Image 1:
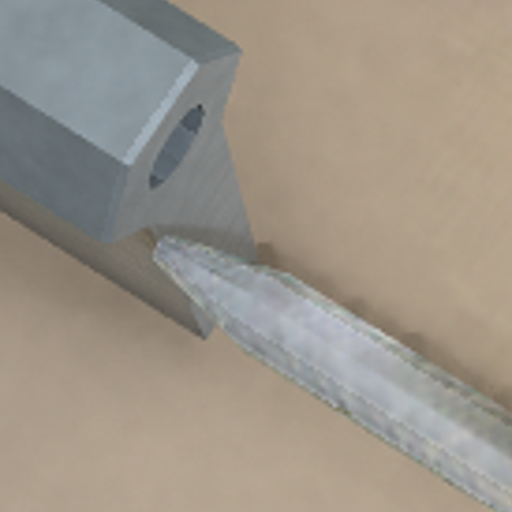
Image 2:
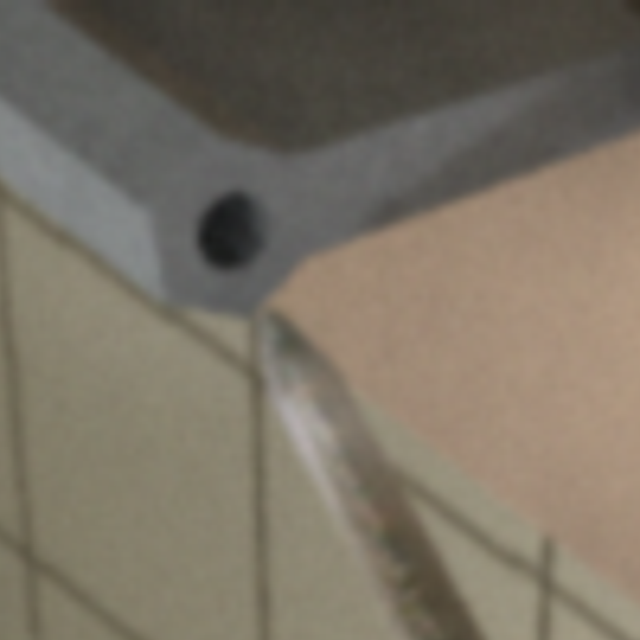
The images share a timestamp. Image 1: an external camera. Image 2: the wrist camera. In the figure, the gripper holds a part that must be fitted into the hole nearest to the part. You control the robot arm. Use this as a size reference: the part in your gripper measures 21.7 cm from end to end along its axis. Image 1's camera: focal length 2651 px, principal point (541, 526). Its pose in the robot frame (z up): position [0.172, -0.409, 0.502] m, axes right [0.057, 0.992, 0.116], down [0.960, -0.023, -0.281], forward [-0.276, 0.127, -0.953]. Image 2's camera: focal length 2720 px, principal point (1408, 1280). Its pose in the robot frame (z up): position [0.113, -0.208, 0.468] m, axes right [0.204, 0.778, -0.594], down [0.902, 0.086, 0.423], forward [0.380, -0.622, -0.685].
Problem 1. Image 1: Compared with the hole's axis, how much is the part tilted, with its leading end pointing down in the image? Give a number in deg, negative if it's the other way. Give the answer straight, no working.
1

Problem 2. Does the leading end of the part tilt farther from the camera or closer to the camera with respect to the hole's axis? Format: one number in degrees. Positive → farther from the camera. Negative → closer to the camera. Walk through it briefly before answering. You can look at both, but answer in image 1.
If it were straight, the part would be seen about 77° from end-on
It's seen about 58° from end-on
Its back end leans 77 - 58 = 19° closer to the camera, so its leading end points farther from the camera
So: 19
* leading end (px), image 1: (164, 249)
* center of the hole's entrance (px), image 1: (176, 147)
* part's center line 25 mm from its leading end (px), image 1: (472, 442)
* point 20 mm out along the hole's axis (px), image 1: (443, 315)
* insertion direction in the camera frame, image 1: [-0.84, -0.53, 0.06]
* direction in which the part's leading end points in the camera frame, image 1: [-0.78, -0.50, 0.38]
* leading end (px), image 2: (271, 320)
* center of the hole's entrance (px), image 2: (234, 231)
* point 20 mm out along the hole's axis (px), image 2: (407, 362)
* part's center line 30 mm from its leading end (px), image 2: (406, 574)
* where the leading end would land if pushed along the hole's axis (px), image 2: (246, 300)
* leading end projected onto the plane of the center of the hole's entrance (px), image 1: (124, 223)

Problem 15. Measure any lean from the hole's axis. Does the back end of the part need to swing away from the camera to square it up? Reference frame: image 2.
Yes

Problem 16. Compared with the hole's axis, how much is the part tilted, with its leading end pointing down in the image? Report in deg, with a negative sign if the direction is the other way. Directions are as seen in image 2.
-16

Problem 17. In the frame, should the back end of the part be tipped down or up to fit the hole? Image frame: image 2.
up
